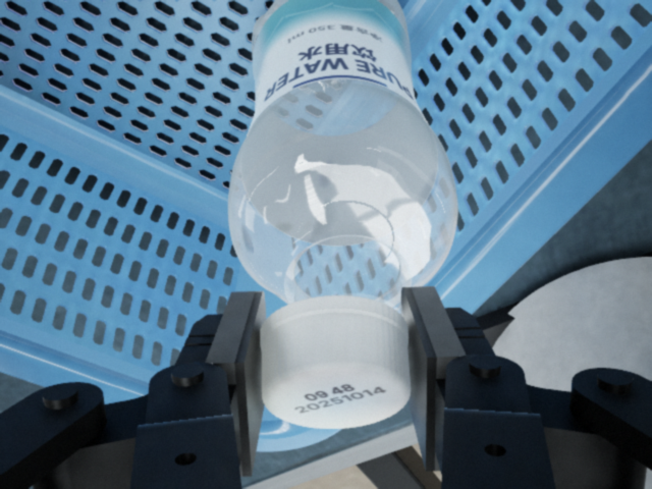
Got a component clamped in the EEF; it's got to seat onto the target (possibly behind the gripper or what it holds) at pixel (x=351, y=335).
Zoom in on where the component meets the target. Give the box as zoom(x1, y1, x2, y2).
zoom(190, 210, 460, 480)
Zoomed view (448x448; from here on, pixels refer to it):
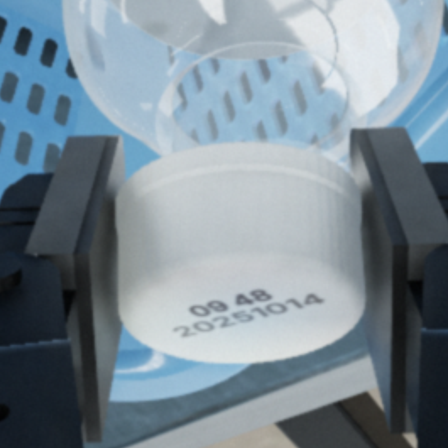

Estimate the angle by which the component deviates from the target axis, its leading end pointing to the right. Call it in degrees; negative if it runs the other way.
+0.6

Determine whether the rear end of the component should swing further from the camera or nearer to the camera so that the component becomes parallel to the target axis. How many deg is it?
Nearer, 14.7°

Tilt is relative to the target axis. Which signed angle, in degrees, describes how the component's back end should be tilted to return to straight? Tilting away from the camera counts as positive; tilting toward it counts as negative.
-14.7°

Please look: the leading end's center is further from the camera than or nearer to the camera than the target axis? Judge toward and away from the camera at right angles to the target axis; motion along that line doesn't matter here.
Nearer

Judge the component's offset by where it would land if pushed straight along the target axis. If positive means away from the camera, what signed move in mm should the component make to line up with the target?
+6.5 mm
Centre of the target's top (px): (267, 207)
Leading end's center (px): (237, 206)
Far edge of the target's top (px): (270, 271)
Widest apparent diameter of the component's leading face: 247 px
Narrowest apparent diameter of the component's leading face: 121 px
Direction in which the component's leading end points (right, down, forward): [-0.03, -0.81, 0.59]
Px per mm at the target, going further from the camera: 5.3
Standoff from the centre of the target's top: 0.57 cm
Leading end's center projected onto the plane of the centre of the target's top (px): (236, 174)
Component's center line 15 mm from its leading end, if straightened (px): (242, 301)
